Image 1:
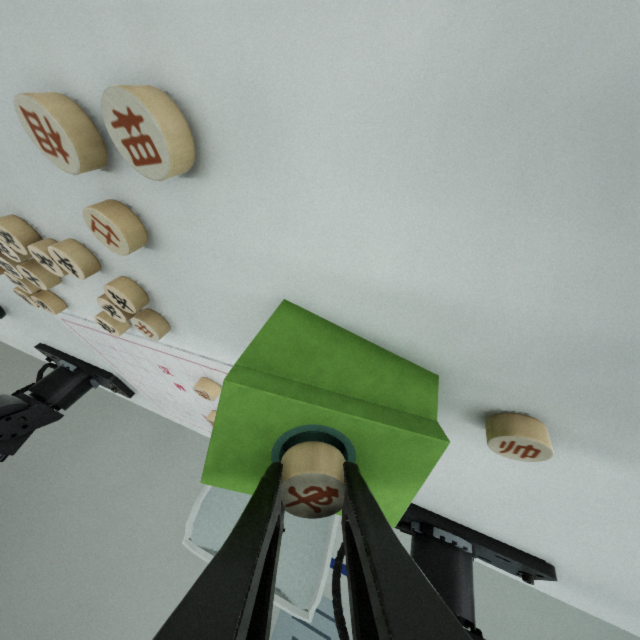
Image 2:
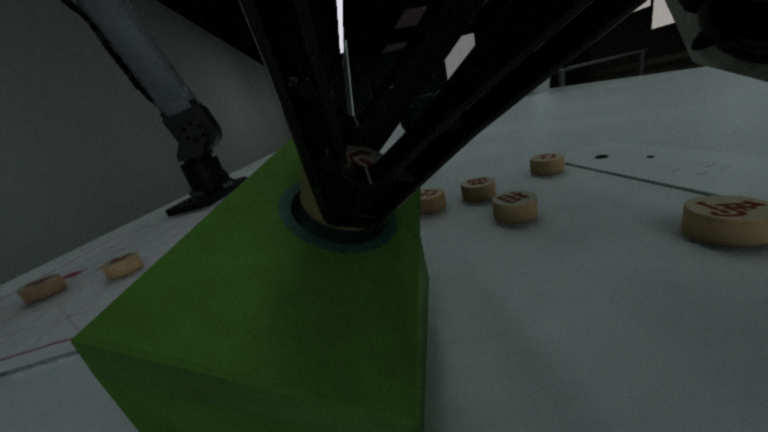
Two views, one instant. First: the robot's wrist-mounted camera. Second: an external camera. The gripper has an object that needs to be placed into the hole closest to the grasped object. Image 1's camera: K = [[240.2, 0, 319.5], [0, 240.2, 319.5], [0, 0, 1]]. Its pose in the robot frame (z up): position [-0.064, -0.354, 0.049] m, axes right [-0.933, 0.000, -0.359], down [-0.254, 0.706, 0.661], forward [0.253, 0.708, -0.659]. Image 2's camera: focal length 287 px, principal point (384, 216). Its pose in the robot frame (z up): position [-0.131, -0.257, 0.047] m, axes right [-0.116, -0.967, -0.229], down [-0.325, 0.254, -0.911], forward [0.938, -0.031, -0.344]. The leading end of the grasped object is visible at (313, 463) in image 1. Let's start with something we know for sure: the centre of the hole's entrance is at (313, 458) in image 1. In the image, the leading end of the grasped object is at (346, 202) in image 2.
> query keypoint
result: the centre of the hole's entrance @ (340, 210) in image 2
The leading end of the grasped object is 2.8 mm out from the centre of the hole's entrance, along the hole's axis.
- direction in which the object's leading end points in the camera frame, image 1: [-0.01, -0.39, 0.92]
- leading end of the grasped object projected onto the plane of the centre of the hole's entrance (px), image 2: (344, 210)
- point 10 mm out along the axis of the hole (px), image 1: (312, 482)

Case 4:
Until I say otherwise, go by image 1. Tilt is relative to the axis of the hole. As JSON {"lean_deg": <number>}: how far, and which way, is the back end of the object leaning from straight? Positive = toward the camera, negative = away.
{"lean_deg": -4}

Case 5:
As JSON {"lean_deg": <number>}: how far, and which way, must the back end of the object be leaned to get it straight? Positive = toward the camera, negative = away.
{"lean_deg": 4}
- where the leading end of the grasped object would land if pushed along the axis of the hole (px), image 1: (313, 456)
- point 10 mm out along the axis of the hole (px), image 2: (347, 180)

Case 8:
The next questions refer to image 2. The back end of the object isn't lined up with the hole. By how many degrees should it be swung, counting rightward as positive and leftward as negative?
+4°

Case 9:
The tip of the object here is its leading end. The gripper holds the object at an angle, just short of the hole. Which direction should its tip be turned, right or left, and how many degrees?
Left, 4 degrees
